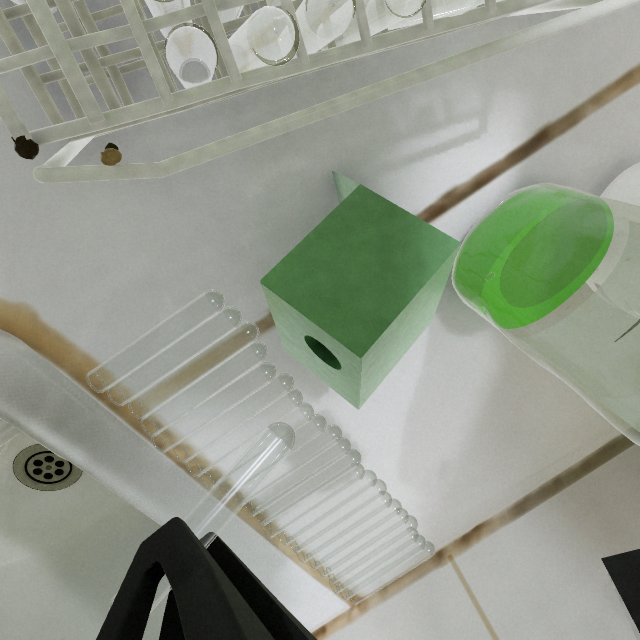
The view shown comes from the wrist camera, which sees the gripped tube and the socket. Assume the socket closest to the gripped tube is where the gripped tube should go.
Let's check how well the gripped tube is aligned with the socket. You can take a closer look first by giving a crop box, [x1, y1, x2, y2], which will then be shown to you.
[160, 290, 450, 580]
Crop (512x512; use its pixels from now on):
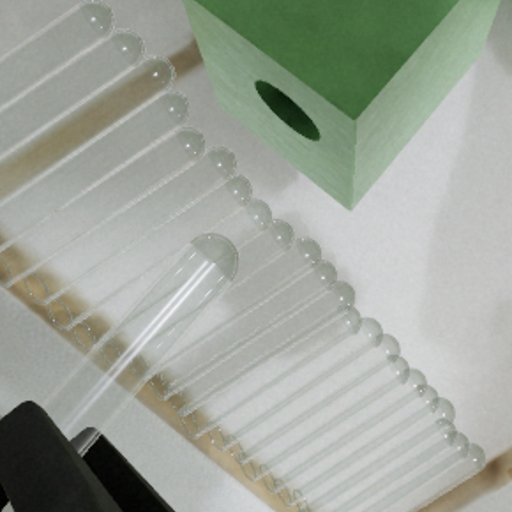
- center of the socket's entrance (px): x=287, y=111

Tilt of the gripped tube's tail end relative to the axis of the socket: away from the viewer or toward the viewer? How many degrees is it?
0°
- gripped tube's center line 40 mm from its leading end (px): x=79, y=410

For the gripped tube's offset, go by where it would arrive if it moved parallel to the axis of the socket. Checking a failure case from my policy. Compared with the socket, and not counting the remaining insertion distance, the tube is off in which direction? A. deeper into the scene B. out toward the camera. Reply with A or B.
A

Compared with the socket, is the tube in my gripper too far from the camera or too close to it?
It's too far from the camera.
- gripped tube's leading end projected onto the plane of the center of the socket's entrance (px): x=314, y=144
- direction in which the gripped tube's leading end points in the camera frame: [0.66, -0.69, 0.31]
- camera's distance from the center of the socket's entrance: 15.3 cm
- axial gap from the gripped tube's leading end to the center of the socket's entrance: 25.4 mm
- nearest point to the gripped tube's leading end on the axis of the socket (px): x=199, y=207
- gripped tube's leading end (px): x=230, y=239
